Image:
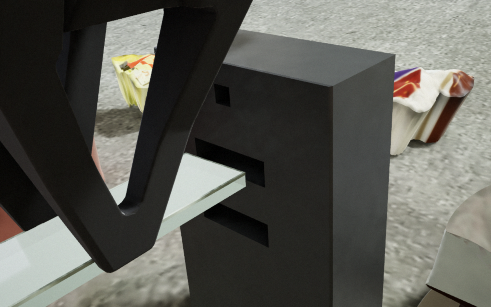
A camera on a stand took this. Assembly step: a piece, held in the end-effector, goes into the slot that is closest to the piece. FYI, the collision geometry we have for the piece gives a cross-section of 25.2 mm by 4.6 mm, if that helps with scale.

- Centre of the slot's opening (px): [228, 161]
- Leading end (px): [215, 168]
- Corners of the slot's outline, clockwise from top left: [194, 137], [263, 161], [265, 187], [197, 161]
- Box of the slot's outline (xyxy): [194, 137, 265, 187]
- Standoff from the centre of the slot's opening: 1.6 mm
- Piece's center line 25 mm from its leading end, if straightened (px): [151, 203]
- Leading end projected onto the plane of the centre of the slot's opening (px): [218, 166]

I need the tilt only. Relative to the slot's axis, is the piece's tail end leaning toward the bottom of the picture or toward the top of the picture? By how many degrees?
0°

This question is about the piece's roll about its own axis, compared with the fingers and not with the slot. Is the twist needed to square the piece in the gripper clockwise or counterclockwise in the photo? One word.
clockwise

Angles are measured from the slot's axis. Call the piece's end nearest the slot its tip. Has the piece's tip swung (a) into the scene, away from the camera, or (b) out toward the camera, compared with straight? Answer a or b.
a

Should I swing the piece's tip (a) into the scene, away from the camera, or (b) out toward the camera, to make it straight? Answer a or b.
b

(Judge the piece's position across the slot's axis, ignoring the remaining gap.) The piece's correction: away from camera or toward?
Toward the camera.

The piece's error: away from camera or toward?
Away from the camera.
